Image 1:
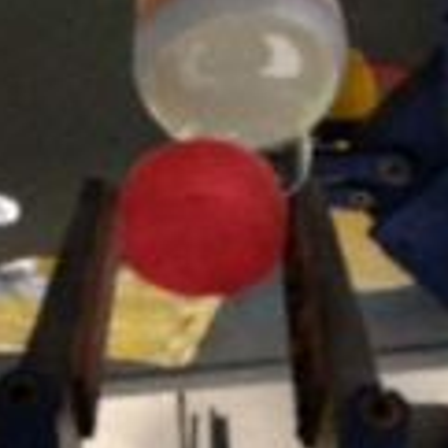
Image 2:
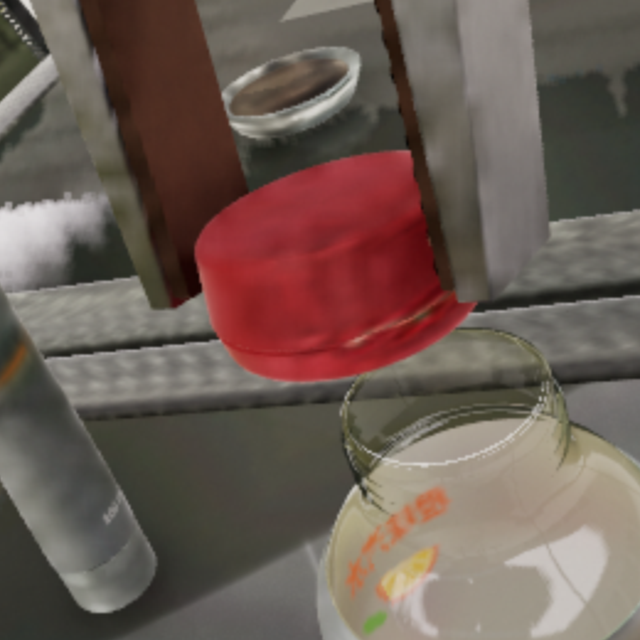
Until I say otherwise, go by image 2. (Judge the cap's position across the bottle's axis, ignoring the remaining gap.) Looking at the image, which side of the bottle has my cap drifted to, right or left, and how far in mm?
Left, 8.0 mm
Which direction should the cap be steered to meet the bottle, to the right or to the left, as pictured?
It should be steered to the right.
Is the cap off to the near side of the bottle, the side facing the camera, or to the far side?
far
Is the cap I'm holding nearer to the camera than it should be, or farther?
It's farther than it should be.
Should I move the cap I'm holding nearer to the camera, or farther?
I should move it nearer.
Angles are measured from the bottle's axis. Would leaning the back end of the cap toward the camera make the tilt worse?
No
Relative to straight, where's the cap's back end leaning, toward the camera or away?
It's leaning away from the camera.
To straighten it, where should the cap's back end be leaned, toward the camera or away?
It should be leaned toward the camera.
